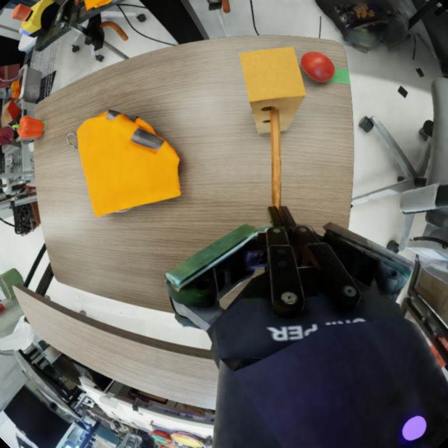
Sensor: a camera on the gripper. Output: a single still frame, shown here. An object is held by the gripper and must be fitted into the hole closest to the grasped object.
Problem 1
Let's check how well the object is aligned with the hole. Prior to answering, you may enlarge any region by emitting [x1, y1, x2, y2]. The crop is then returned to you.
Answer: [220, 80, 320, 180]
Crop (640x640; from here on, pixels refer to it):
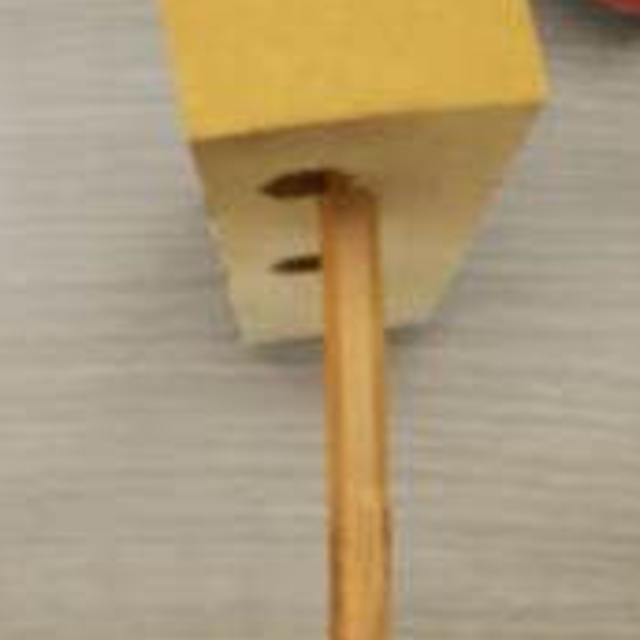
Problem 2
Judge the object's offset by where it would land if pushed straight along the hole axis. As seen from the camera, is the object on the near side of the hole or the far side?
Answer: far
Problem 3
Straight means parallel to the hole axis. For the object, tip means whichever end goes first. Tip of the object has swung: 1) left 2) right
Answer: 2
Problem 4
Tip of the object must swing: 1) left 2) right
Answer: 1
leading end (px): (347, 191)
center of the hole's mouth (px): (307, 184)
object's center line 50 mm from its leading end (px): (360, 591)
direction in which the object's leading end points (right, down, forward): [-0.04, -0.96, -0.28]
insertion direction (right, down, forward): [-0.16, -0.96, -0.23]
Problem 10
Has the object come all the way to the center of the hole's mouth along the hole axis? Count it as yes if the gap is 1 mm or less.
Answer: yes
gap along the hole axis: 0.5 mm
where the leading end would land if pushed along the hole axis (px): (346, 187)
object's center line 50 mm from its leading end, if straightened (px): (411, 588)
